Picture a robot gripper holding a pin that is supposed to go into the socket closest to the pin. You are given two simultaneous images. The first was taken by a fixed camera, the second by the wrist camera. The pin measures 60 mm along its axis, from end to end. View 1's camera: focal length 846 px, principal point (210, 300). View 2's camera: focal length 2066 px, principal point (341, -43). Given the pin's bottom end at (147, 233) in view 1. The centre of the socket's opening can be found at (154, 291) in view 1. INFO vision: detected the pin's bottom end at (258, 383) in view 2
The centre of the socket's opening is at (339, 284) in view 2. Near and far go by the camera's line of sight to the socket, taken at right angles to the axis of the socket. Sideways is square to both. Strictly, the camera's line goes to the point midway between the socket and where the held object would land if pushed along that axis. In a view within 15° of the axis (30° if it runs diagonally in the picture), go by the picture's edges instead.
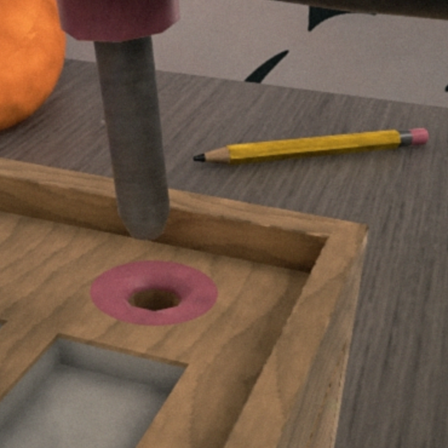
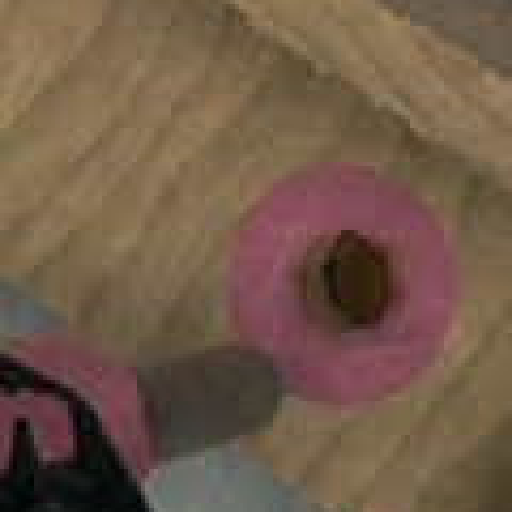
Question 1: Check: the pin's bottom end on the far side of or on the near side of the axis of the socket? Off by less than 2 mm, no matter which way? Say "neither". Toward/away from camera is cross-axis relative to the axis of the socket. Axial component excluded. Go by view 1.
Near side
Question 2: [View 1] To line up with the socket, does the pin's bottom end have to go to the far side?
Yes
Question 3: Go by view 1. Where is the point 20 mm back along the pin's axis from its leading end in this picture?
(131, 110)
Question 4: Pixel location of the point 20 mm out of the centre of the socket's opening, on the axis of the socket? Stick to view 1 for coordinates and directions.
(155, 183)
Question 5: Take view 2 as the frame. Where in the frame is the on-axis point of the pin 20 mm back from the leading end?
(140, 416)
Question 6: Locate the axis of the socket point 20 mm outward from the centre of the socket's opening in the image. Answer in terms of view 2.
(265, 306)
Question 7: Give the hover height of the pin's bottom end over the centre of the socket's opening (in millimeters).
14.7
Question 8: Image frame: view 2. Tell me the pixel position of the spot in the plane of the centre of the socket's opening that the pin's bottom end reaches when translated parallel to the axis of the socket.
(313, 361)
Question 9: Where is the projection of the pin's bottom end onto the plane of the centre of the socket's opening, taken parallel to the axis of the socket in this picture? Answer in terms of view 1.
(146, 313)
